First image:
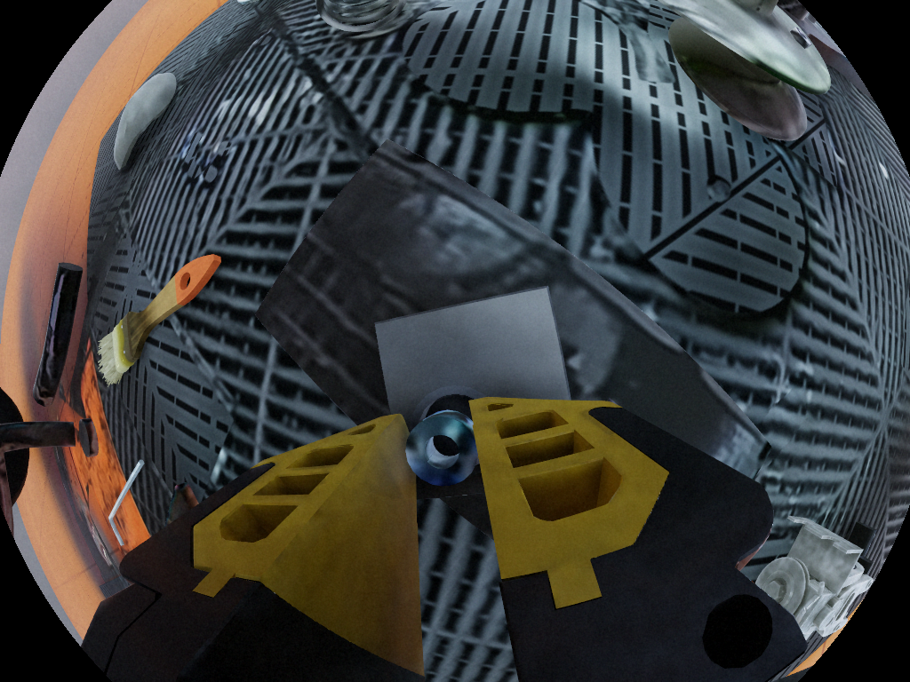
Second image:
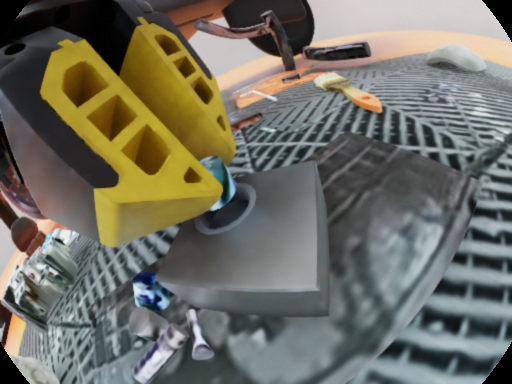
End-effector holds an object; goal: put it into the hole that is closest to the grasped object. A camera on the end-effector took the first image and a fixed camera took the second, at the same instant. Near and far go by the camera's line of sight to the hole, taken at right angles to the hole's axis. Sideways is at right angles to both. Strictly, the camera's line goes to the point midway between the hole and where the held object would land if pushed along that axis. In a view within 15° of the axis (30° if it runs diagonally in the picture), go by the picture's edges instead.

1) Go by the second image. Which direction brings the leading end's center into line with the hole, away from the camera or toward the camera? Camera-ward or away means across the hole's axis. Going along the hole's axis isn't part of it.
toward
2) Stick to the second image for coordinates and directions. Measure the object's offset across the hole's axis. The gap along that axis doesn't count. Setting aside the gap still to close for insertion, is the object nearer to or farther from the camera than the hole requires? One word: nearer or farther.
farther
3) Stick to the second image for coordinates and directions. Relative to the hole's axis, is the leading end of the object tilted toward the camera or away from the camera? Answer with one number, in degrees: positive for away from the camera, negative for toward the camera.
2
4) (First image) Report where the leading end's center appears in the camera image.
(449, 440)
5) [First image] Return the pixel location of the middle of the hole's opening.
(456, 432)
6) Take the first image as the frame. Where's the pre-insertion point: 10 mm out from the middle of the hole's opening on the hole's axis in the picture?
(450, 441)
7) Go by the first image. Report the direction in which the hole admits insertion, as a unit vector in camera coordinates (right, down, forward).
[0.16, 0.05, 0.99]
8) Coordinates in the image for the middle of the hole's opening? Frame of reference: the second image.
(223, 206)
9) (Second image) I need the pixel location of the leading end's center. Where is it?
(217, 196)
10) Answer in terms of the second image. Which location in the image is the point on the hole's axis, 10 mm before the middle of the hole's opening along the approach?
(211, 188)
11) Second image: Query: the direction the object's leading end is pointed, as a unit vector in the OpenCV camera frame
[0.37, 0.70, 0.61]
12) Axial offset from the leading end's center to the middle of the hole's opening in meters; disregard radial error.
0.0047 m
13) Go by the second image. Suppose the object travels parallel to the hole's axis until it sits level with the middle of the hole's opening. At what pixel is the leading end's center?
(222, 204)
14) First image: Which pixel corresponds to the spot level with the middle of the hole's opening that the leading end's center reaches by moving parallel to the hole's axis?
(451, 436)
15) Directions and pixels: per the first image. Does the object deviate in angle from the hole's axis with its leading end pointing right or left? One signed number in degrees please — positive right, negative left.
-2
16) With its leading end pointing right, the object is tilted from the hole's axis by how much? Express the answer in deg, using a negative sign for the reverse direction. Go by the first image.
-2
